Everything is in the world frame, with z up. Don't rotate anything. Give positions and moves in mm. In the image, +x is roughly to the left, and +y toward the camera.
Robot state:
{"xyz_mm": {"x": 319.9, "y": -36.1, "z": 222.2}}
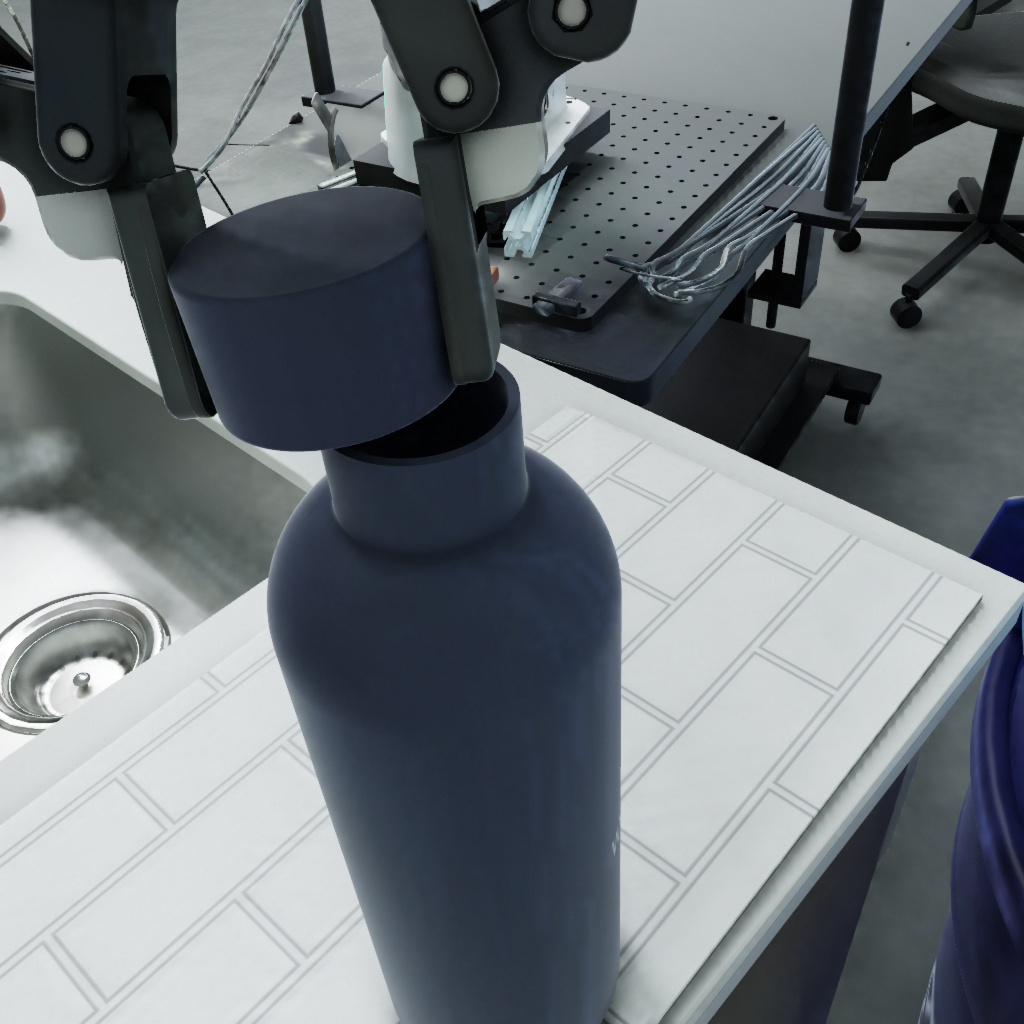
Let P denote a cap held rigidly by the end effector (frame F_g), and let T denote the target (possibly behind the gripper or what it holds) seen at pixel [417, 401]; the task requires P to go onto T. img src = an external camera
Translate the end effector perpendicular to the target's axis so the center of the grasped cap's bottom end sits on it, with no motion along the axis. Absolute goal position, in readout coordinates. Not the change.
{"x": 308.0, "y": -37.6, "z": 222.2}
